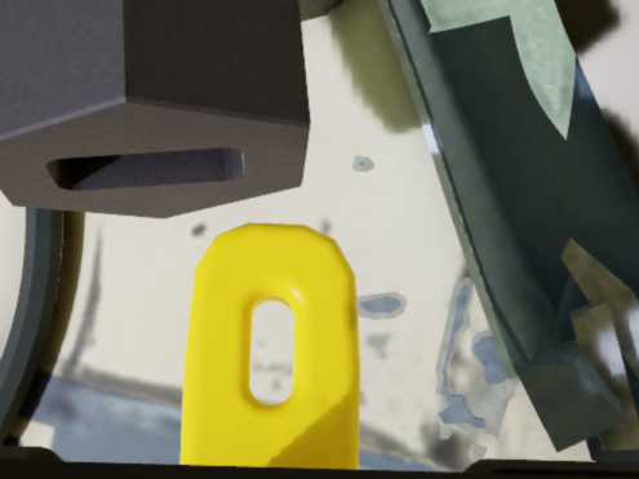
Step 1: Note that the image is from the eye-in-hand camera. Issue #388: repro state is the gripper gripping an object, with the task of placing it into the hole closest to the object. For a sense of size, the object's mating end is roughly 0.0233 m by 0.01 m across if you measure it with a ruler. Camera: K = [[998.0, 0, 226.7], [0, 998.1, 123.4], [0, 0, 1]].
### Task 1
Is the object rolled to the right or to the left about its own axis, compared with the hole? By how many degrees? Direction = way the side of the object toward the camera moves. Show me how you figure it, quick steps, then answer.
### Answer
Across its leading end, its midline runs from (225, 226) to (327, 230)
Matched to the hole, that would run from (225, 226) to (327, 230)
So it's rolled about 0°
=> 0 degrees
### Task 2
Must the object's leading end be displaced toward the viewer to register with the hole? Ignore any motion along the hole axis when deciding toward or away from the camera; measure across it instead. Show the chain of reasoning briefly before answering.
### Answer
Leading end at (276, 228), hole at (147, 170)
Gap along the axis ≈ 9.5 mm
Pushed straight in, it lands at (271, 167)
Its miss has a component of 4.2 px away from the viewer
Scale that way ≈ 2.16 px/mm
Offset = 4.2 / 2.16 = 1.9 mm
=> yes
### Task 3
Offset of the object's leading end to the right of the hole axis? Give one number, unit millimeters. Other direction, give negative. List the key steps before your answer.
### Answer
Leading end at (276, 228), hole at (147, 170)
Gap along the axis ≈ 9.5 mm
Pushed straight in, it lands at (271, 167)
Its miss has a component of 123.6 px to the right
Scale that way ≈ 6.76 px/mm
Offset = 123.6 / 6.76 = 18.3 mm
=> 18.3
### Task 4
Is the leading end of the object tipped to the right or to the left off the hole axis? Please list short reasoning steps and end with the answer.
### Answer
Leading end at (276, 228)
20 mm back along its center line: (271, 368)
If it were straight, that would be at (287, 368)
The difference has a component of 16.0 px to the left
At about 7.21 px/mm, that's 16.0 / 7.21 = 2.2 mm
Its back end leans asin(2.2 / 20) = 6° that way, so its leading end points to the right
=> right
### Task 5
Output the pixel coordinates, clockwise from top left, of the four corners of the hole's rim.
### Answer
(41, 159), (243, 146), (244, 179), (60, 191)
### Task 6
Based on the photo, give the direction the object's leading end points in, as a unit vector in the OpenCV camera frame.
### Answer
[0.05, -0.93, 0.36]
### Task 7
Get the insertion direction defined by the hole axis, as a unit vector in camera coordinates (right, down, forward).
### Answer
[-0.06, -0.93, 0.36]
